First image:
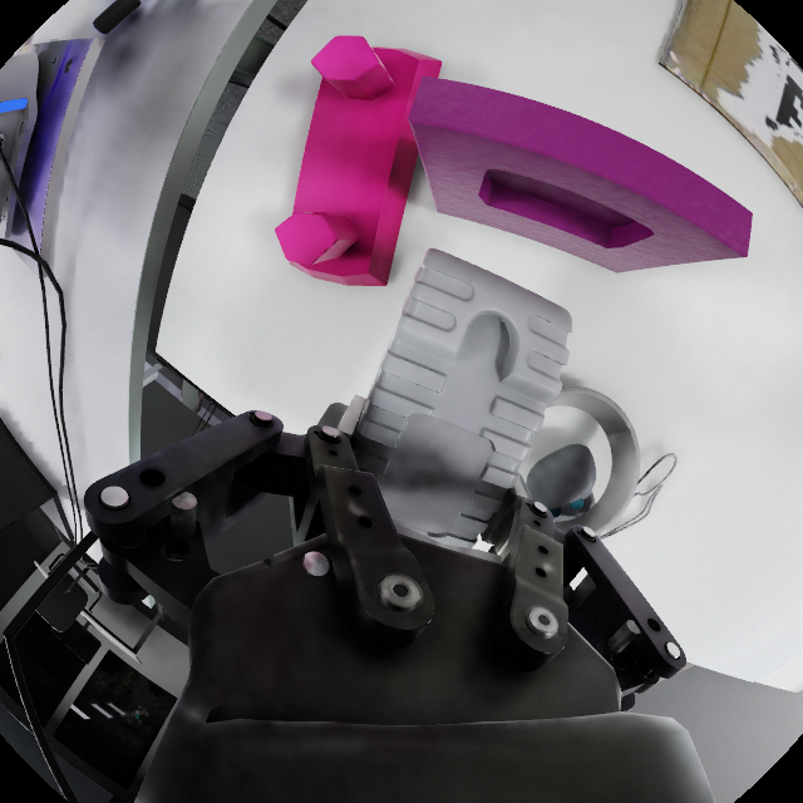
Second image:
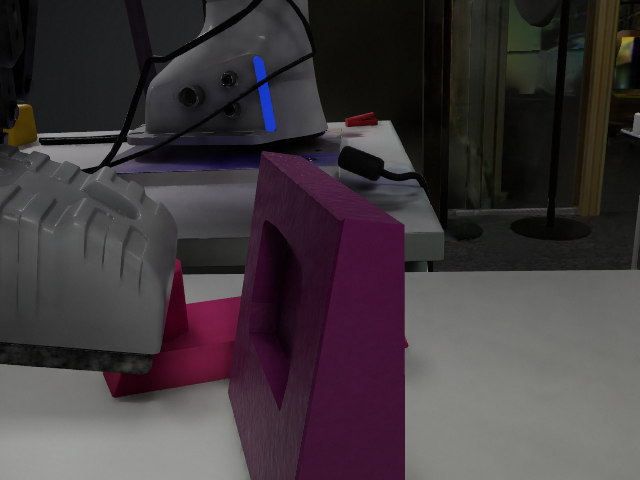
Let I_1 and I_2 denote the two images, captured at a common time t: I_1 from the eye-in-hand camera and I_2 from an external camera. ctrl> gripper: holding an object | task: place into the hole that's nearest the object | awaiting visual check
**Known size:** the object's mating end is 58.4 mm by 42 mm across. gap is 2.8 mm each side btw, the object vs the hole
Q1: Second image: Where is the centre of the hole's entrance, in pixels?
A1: (271, 302)

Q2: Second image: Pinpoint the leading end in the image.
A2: (171, 280)

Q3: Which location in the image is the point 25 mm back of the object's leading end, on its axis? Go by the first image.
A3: (473, 339)

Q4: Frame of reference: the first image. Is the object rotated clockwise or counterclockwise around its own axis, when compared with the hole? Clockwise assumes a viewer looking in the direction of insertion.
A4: clockwise

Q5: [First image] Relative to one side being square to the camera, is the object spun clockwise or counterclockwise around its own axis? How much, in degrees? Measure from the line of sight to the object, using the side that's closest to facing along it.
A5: 11 deg clockwise

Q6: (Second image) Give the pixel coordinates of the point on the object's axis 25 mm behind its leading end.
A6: (95, 272)

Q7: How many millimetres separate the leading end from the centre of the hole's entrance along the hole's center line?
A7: 32.3 mm

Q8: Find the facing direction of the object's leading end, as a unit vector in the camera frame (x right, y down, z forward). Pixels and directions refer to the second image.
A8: [0.97, 0.12, 0.19]

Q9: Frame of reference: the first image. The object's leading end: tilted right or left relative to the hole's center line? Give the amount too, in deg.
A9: 7 deg right

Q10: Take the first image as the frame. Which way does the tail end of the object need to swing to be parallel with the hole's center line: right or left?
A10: right

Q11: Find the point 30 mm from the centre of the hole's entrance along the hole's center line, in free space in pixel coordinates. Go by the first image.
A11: (542, 285)

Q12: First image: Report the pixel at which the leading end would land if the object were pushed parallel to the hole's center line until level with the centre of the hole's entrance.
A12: (521, 198)

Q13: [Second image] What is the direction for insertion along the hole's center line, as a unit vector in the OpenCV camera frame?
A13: [0.95, 0.08, 0.30]

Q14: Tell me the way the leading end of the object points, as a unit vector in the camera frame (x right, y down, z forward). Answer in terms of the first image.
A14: [0.37, -0.88, -0.31]

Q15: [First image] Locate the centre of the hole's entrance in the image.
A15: (561, 212)

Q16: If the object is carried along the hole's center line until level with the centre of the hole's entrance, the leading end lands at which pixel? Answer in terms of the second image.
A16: (263, 285)

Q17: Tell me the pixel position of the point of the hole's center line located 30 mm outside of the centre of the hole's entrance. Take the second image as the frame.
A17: (181, 297)

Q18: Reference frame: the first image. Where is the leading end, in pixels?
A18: (499, 277)
